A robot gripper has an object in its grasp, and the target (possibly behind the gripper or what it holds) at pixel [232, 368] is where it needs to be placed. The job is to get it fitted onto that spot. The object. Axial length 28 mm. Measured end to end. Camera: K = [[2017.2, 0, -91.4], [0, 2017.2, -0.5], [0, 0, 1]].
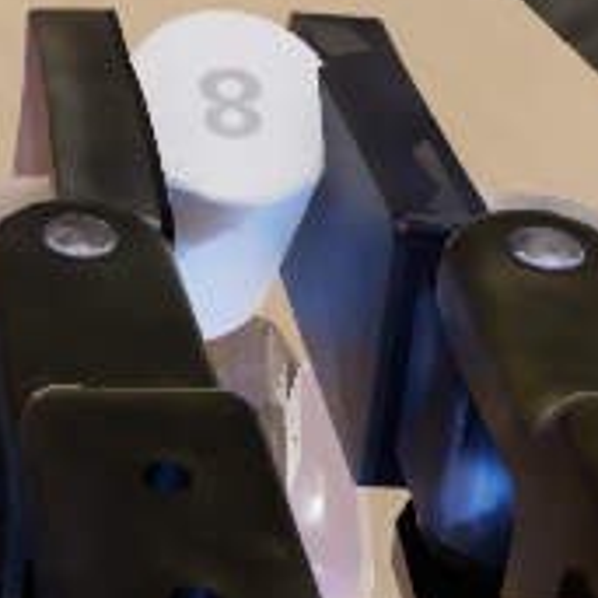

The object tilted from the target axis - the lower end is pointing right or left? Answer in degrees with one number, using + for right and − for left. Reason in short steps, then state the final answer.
Lower end at [175, 247]
20 mm back along its center line: [214, 147]
If it were straight, that would be at [161, 130]
The difference has a component of 51.3 px right
At about 12.62 px/mm, that's 51.3 / 12.62 = 4.1 mm
Its rear end leans asin(4.1 / 20) = 12° that way, so its lower end points left
Final answer: -12
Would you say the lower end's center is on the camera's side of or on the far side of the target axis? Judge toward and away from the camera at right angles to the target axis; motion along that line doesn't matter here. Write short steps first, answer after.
Lower end at [175, 247], target at [232, 368]
Gap along the axis ≈ 31.9 mm
Pushed straight on, it lands at [193, 396]
Its miss has a component of 25.3 px towards the camera
Scale that way ≈ 9.19 px/mm
Offset = 25.3 / 9.19 = 2.8 mm
Final answer: Camera's side
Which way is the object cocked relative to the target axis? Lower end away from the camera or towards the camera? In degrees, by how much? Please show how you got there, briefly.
Lower end at [175, 247]
20 mm back along its center line: [214, 147]
If it were straight, that would be at [161, 130]
The difference has a component of 18.3 px towards the camera
At about 10.76 px/mm, that's 18.3 / 10.76 = 1.7 mm
Its rear end leans asin(1.7 / 20) = 5° that way, so its lower end points away from the camera
Final answer: Away, 5 degrees
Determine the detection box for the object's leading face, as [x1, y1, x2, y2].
[75, 156, 275, 343]
